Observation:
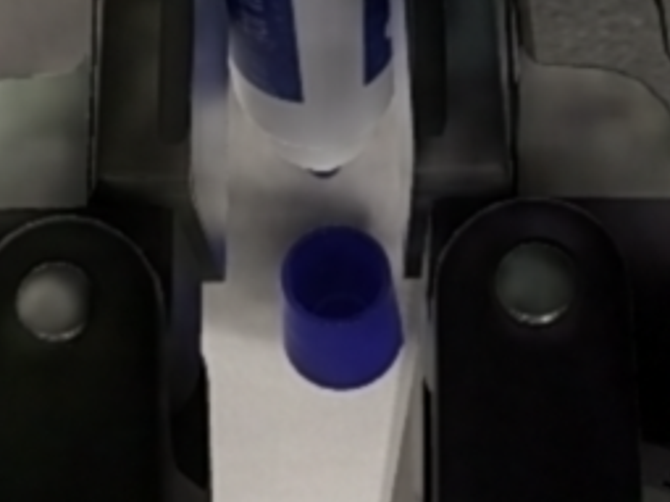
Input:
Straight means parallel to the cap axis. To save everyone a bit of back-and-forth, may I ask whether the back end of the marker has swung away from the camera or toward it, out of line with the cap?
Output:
Toward
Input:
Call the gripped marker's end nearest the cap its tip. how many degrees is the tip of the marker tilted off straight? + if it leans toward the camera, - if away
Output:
-6°
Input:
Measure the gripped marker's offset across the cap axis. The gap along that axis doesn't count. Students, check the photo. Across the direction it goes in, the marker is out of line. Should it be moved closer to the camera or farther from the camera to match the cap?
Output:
Closer
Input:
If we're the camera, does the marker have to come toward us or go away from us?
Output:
toward us
